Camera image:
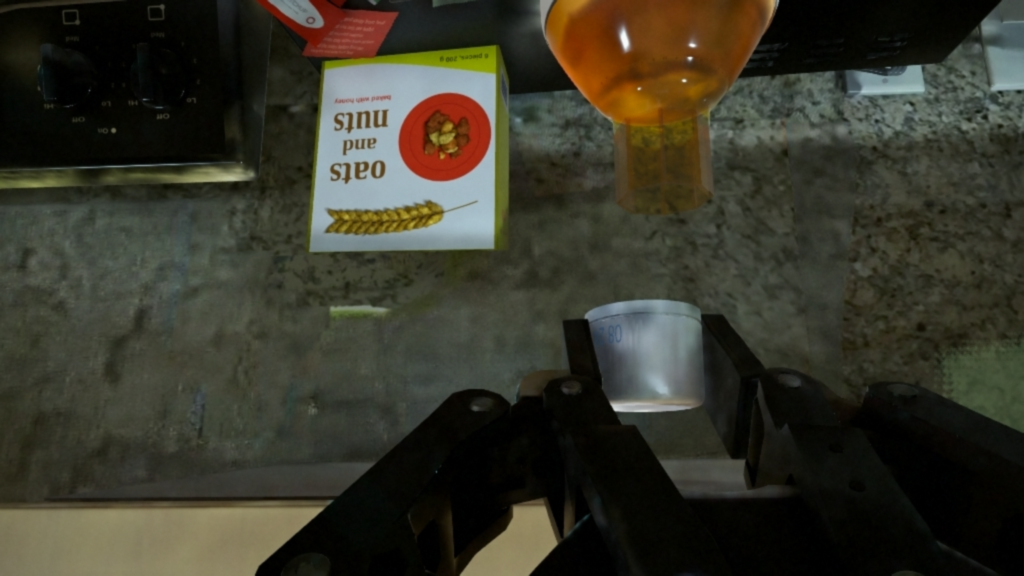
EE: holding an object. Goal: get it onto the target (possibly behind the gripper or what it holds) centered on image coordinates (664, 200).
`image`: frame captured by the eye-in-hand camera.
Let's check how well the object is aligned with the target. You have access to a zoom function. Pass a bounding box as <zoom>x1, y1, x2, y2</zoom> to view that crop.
<zoom>520, 180, 850, 510</zoom>
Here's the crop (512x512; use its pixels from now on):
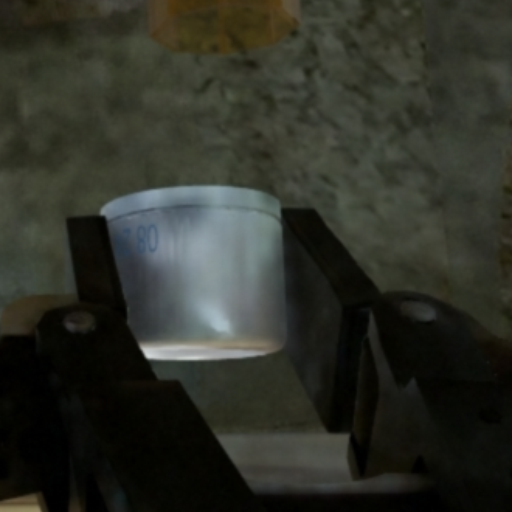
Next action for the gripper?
Tilt the object's rear end 5° away from the camera, pivoting on its leading end. Move the object 0.008 m right and 0.006 m toward the camera. Then slide it straight on.
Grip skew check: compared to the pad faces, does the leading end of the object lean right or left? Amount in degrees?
Right, 1°
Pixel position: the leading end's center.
(188, 210)
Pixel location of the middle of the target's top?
(223, 31)
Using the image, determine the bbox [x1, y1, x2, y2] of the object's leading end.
[100, 185, 279, 230]
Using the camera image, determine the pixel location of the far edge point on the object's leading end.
(191, 230)
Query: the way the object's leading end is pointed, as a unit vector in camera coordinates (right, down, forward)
[0.01, -0.95, 0.30]
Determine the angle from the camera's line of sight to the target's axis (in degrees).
70°
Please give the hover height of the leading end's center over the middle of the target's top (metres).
0.030 m
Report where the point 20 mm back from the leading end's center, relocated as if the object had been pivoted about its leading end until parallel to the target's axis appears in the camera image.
(195, 325)
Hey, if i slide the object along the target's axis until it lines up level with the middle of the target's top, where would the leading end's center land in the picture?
(178, 47)
